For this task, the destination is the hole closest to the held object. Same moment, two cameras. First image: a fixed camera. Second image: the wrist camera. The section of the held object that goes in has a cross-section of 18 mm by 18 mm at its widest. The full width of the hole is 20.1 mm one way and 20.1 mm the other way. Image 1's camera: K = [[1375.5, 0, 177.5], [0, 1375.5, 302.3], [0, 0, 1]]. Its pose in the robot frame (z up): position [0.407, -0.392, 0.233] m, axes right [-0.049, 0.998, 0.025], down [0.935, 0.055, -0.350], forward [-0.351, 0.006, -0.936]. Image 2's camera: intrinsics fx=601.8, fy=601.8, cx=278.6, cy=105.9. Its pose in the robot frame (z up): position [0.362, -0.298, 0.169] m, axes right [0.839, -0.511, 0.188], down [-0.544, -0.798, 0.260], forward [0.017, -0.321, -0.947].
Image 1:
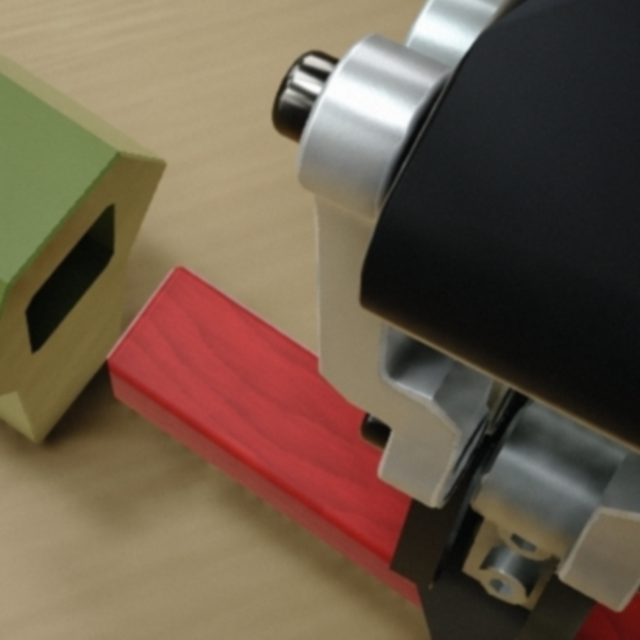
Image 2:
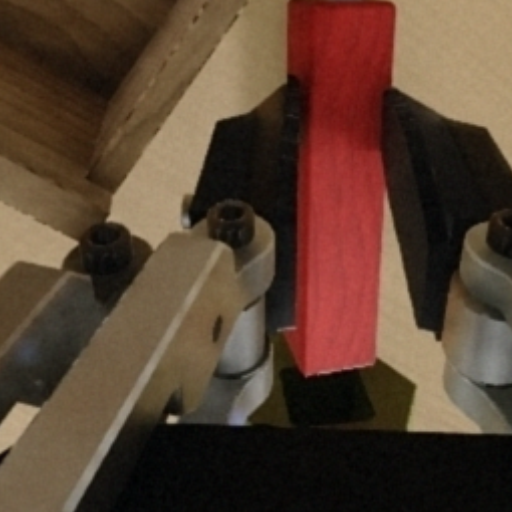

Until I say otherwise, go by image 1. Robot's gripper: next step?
Twist the held object 6° clockwise, as seen from its rear end. Then guide it straight in.

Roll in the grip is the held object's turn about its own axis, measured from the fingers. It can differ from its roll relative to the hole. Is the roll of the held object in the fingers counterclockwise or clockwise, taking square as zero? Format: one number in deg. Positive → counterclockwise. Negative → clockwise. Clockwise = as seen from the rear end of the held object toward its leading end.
17

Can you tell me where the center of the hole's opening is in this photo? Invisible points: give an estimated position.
x=72, y=280

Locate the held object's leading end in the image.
x=141, y=327

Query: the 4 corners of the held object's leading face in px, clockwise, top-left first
x=177, y=257, x=178, y=295, x=106, y=392, x=99, y=363

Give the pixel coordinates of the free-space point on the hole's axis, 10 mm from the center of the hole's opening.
x=129, y=319

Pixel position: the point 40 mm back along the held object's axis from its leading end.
x=381, y=491

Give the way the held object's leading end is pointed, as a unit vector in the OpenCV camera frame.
[-0.82, -0.55, 0.17]

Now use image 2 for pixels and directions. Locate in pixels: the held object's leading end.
x=327, y=349

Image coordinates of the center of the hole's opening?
x=325, y=392

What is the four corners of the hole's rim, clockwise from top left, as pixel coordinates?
x=277, y=367, x=354, y=361, x=378, y=419, x=291, y=428

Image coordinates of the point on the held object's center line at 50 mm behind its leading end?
x=335, y=148

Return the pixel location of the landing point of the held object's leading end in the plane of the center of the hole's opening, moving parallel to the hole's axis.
x=325, y=392

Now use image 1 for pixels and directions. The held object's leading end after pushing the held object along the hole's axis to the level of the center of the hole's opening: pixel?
x=72, y=280

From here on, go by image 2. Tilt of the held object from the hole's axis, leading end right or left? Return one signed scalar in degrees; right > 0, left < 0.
1
